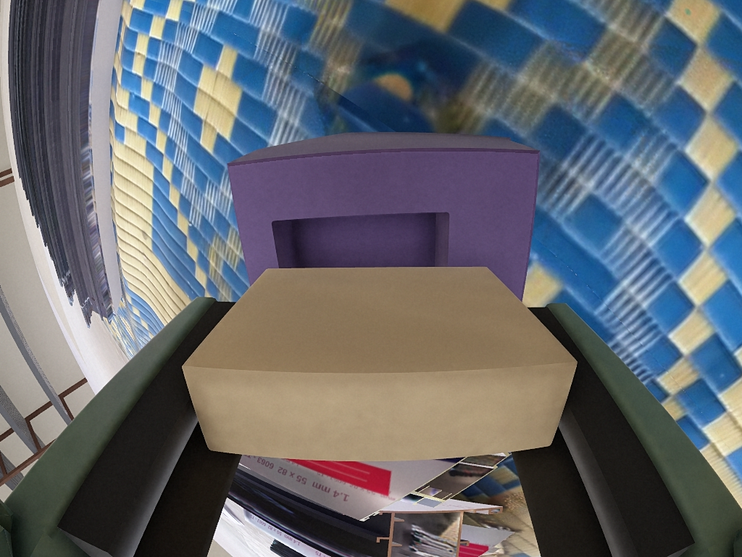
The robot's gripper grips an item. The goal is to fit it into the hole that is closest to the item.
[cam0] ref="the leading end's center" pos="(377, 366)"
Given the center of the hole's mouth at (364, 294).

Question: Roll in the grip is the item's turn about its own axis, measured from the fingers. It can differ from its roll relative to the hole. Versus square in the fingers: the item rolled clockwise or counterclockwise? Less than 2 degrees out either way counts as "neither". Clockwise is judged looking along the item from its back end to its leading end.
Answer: neither

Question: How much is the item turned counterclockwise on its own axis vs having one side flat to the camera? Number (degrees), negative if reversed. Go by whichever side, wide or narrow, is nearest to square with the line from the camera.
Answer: -1

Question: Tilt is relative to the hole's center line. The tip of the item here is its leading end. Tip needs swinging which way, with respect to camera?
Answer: Toward the camera.

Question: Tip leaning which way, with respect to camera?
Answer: Away from the camera.

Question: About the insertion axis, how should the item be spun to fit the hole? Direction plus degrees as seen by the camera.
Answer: CCW 2°
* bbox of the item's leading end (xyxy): [264, 266, 488, 437]
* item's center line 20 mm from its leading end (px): (378, 422)
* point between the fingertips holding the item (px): (380, 345)
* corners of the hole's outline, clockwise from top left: (271, 221), (449, 212), (441, 354), (297, 359)
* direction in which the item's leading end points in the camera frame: [0.00, -0.32, 0.95]
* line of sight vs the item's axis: 33 degrees
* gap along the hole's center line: 33.1 mm
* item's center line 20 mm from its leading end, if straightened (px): (378, 434)
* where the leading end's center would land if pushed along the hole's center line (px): (376, 295)
